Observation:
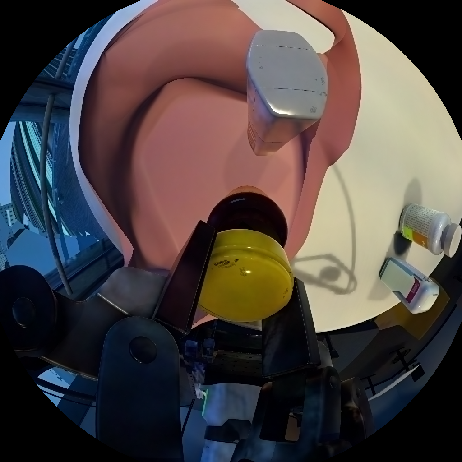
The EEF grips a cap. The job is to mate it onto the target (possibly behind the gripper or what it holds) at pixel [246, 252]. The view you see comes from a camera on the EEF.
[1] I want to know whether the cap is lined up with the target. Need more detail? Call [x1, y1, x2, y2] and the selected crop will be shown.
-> [180, 170, 350, 340]
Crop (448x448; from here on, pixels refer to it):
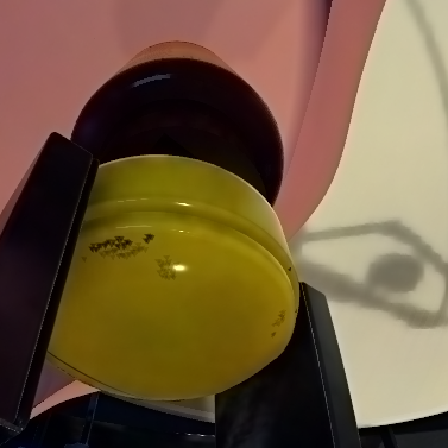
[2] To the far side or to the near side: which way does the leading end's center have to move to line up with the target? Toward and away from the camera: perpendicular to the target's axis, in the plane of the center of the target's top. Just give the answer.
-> Near side
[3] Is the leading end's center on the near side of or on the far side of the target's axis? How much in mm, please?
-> 5.2 mm to the far side
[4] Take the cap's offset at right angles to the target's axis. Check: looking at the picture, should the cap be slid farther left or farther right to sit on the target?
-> Farther right
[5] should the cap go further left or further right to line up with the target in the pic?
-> further right
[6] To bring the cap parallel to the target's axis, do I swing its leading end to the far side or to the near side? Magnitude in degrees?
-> 13° to the far side
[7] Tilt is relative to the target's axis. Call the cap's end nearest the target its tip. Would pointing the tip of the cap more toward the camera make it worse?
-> Yes
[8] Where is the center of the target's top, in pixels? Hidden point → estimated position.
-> [175, 218]
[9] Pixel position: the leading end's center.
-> [160, 263]
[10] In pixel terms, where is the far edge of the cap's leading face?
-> [157, 338]
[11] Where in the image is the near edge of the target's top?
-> [179, 125]
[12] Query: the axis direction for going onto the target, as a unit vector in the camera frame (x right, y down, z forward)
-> [0.09, -0.31, 0.95]
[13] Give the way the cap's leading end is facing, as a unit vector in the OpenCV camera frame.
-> [0.10, -0.51, 0.86]
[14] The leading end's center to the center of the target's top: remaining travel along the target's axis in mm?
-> 6.2 mm
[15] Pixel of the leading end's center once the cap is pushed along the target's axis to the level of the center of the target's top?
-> [161, 244]
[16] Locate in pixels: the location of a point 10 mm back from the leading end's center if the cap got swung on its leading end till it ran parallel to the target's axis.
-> [157, 299]
